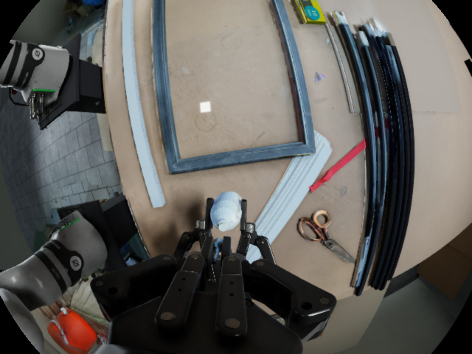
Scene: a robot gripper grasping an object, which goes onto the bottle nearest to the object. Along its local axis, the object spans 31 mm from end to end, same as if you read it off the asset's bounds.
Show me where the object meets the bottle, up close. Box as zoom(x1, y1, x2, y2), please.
zoom(170, 200, 270, 300)
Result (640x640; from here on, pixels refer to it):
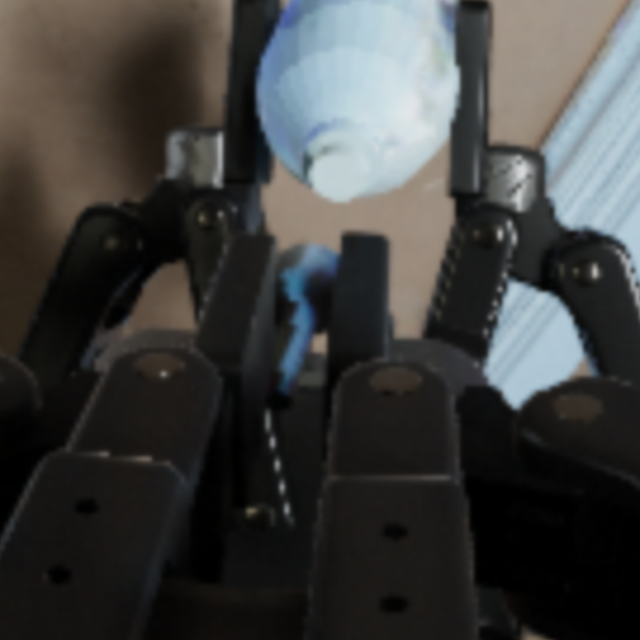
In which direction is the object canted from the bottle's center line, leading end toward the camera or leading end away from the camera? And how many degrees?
8° away
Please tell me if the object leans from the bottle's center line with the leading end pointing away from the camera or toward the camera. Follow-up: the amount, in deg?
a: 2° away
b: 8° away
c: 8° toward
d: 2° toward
b
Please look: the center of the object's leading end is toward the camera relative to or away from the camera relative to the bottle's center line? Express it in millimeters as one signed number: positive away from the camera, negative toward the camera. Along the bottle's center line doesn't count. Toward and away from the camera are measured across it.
3.9
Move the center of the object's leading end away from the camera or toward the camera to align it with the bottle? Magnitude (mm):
3.9 mm toward
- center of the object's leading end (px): (309, 284)
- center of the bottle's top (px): (337, 177)
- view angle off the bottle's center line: 30°
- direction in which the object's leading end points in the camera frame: [0.03, -0.09, 1.00]
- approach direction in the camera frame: [0.05, -0.22, 0.97]
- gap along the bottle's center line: 25.7 mm
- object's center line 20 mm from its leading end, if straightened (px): (288, 368)
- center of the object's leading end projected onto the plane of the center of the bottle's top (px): (331, 197)
